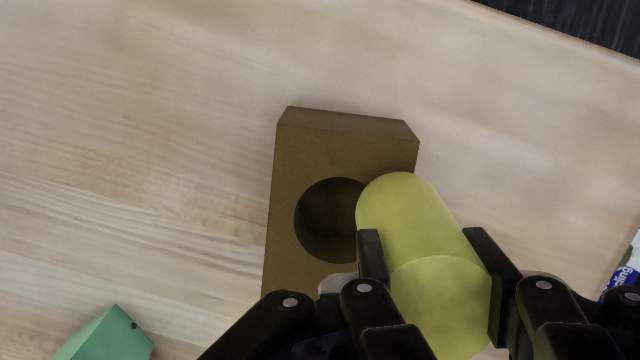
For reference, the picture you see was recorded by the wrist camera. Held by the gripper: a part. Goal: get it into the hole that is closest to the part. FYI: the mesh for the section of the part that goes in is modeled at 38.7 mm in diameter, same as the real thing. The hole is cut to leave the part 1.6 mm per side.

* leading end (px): x=398, y=213
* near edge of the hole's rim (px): x=330, y=177
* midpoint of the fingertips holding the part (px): x=417, y=253
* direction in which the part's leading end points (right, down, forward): [0.02, -0.31, 0.95]
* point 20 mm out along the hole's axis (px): x=339, y=240
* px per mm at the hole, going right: 2.2
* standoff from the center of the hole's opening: 3 mm
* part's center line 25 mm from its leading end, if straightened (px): x=406, y=237
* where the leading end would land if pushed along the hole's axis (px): x=397, y=210
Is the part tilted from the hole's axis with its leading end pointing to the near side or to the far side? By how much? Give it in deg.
1° to the near side
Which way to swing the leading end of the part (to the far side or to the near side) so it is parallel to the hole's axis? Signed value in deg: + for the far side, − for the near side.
+1
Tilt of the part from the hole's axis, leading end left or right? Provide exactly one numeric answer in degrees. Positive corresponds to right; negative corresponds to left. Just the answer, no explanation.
0
